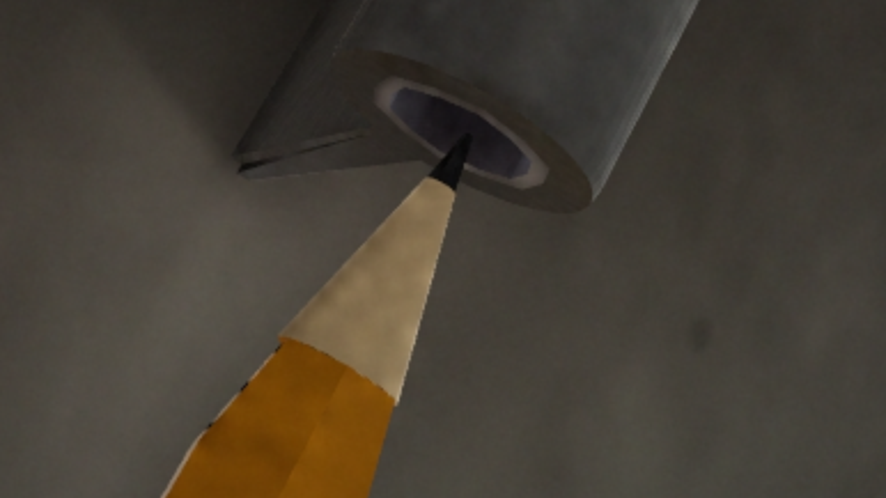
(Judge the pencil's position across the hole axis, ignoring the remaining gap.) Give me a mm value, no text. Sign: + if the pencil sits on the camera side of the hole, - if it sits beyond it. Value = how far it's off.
3.6
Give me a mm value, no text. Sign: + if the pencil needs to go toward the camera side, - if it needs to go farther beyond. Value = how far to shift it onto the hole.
-3.6
